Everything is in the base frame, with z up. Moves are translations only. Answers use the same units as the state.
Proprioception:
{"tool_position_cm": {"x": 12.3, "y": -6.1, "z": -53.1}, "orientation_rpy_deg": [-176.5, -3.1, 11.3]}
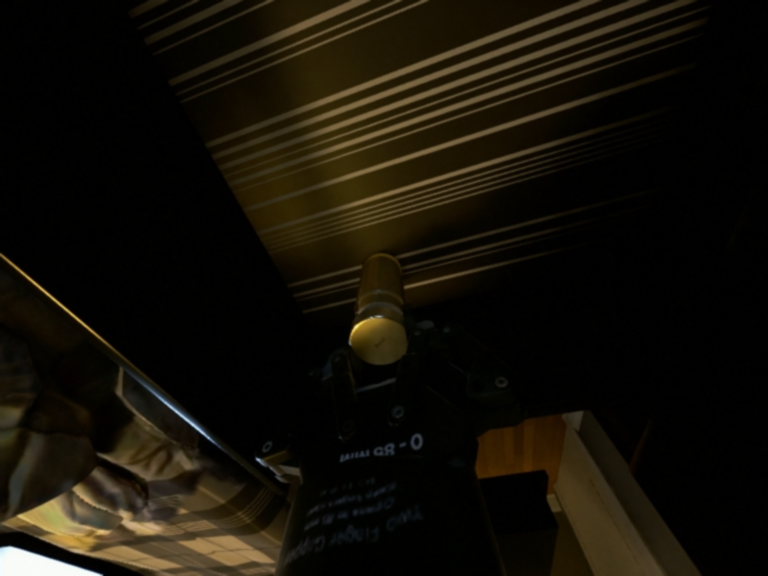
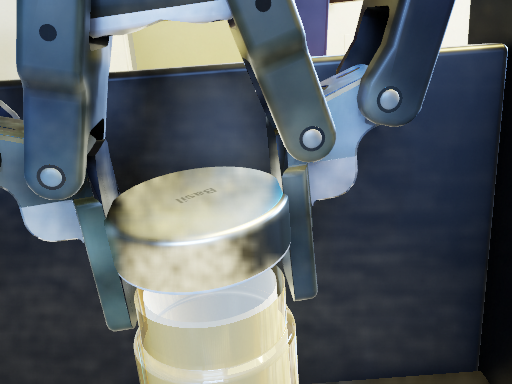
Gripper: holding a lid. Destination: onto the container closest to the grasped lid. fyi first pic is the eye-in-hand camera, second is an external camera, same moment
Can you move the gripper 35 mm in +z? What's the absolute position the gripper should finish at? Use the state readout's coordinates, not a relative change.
{"x": 12.3, "y": -6.1, "z": -49.6}
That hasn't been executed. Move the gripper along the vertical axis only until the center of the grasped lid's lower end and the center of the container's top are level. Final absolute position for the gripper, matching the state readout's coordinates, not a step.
{"x": 12.3, "y": -6.1, "z": -55.4}
